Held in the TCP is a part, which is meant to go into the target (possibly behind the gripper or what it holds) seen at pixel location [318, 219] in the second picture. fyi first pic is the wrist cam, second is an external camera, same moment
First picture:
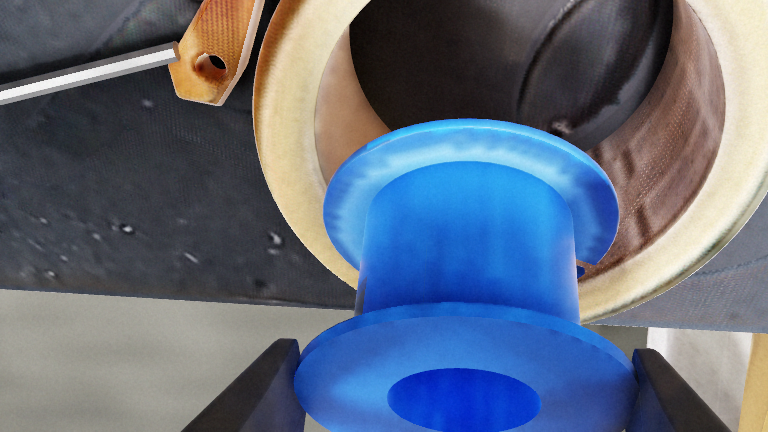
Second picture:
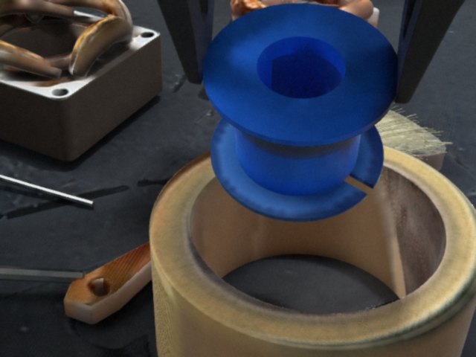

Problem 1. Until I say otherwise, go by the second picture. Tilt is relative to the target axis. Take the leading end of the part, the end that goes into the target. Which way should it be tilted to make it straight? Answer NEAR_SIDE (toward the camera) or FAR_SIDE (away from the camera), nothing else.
NEAR_SIDE
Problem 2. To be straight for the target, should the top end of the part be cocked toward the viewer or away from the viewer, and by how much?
Away from the viewer, 16.7°
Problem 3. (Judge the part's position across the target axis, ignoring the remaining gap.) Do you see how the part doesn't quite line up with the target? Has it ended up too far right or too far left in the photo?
It's ended up too far left.
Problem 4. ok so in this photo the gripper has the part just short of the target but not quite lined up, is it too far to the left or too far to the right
too far to the left
